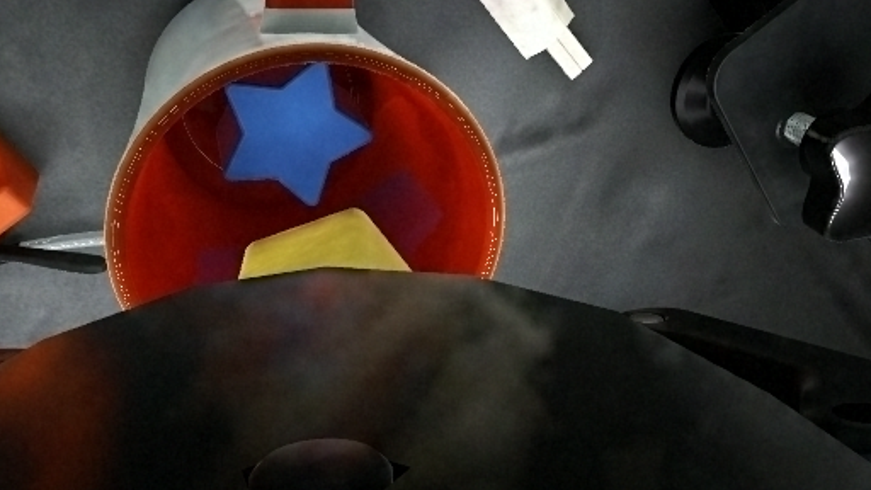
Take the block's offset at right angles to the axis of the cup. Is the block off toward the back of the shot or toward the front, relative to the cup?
Toward the back
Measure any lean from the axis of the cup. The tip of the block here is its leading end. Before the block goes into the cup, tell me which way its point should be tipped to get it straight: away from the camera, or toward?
Toward
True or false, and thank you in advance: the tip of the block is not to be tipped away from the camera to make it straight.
True
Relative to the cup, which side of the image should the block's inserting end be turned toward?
Left
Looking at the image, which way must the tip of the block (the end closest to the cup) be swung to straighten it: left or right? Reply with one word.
left
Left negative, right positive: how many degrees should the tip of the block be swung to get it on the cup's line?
-7°
